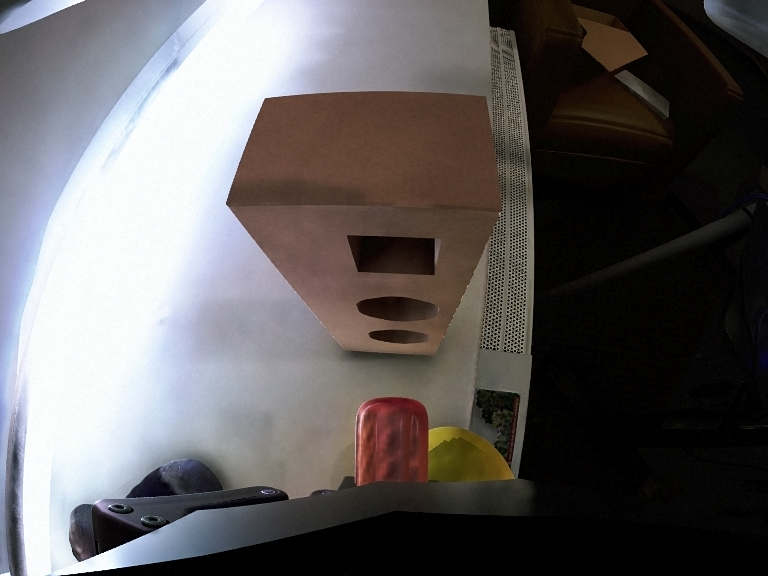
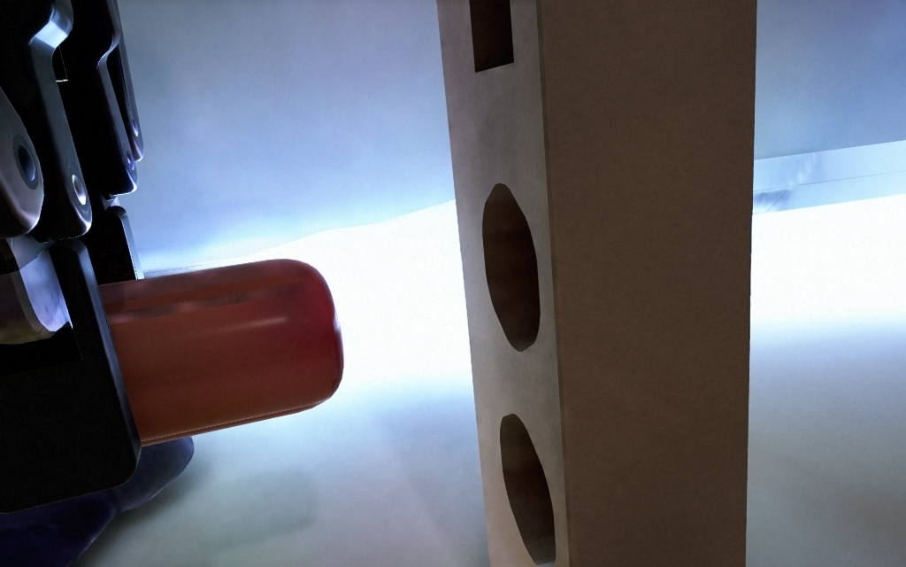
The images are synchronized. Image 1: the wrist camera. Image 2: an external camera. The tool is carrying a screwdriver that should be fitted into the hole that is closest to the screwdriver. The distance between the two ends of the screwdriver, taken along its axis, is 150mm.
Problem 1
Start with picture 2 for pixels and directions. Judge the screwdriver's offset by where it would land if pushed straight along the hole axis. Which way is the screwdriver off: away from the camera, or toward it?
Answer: away
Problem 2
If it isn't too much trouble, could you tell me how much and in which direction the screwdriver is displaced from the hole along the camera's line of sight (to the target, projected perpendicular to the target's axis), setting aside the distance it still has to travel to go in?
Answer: 1.8 mm away from the camera
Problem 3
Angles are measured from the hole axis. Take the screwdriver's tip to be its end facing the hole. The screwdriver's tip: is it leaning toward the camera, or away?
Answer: away
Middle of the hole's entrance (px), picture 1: (397, 310)
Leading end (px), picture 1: (392, 397)
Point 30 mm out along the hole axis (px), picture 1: (393, 384)
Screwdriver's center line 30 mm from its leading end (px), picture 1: (392, 471)
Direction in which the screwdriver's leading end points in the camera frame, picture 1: [0.01, -0.94, 0.35]
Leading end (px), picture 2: (340, 326)
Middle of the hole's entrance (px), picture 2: (508, 268)
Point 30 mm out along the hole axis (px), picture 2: (359, 292)
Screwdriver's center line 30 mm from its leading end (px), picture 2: (173, 357)
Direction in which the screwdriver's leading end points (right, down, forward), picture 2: [0.95, -0.17, 0.28]
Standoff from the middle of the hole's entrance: 34.4 mm
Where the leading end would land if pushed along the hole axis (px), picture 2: (510, 297)
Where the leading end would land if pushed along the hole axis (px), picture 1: (397, 314)
